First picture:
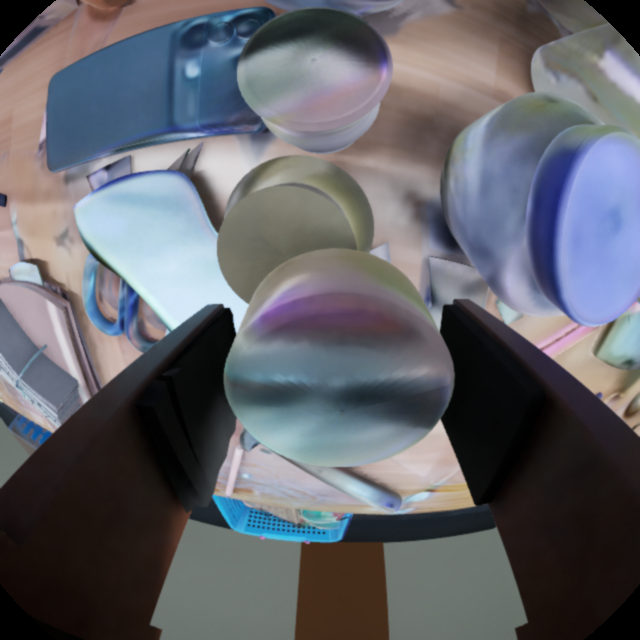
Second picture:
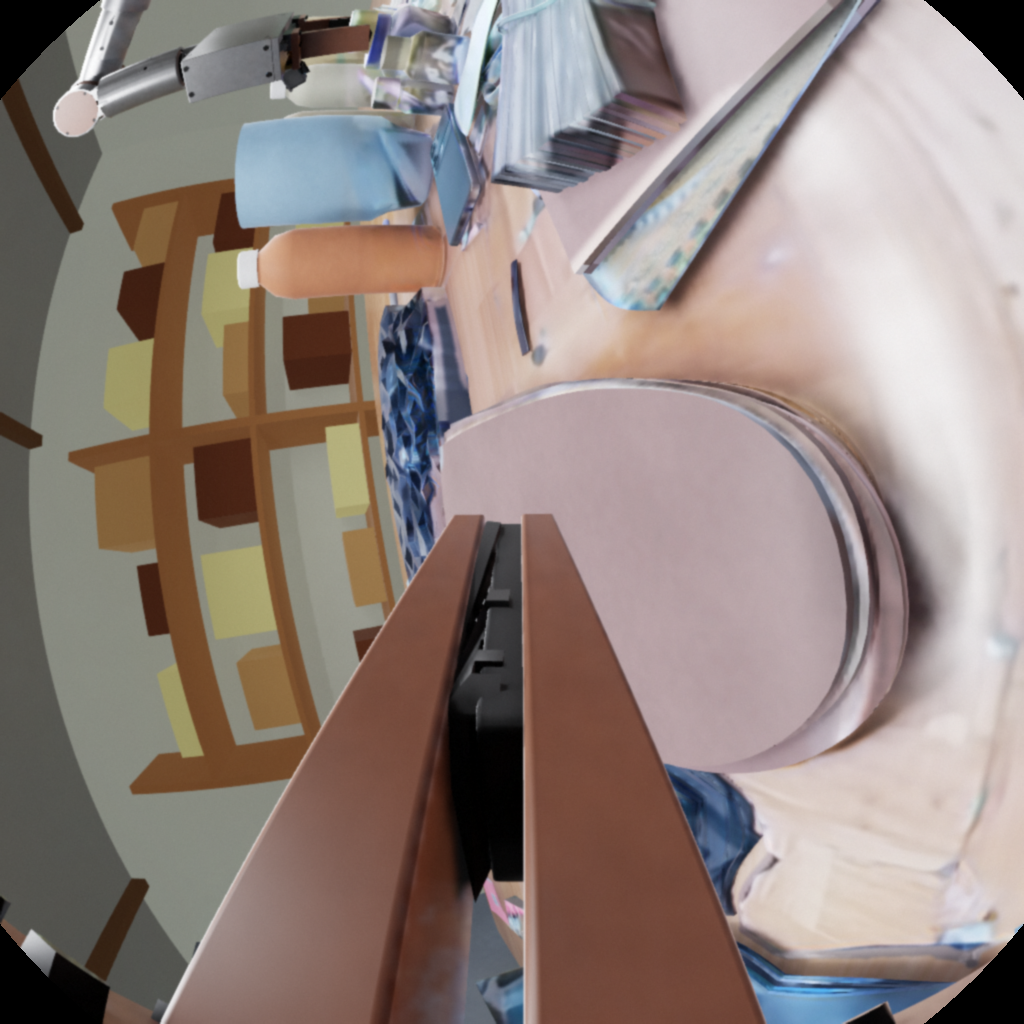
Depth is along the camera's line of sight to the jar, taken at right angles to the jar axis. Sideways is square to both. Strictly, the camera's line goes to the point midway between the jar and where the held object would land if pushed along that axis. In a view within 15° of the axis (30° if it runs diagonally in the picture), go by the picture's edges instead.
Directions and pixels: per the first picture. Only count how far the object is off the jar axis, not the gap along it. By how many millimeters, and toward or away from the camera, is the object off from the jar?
16.0 mm away from the camera.

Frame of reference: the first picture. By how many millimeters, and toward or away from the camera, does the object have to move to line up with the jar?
16.0 mm toward the camera.

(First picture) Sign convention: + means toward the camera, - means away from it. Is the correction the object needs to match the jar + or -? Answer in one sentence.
The correction is +.

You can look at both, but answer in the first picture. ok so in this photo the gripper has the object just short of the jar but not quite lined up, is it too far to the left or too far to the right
too far to the right

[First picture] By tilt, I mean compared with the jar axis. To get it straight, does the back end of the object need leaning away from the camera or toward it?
Toward the camera
